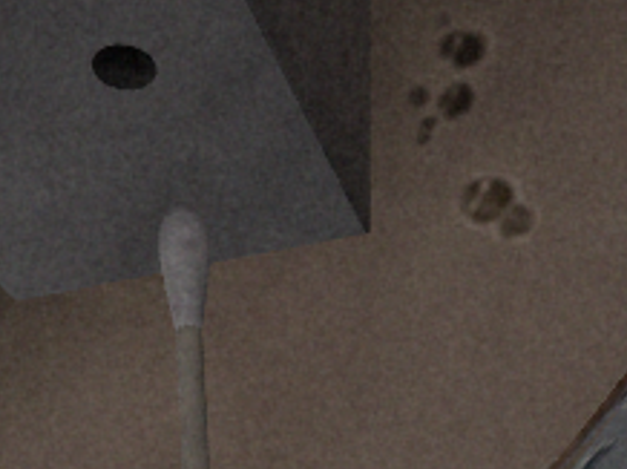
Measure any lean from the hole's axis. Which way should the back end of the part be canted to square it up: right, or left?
It should be canted left.

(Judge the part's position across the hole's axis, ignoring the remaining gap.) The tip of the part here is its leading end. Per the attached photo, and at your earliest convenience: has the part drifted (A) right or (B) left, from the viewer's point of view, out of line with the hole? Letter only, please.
A

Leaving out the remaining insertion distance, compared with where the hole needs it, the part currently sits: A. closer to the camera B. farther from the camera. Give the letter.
B

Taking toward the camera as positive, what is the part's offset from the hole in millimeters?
-6.6 mm
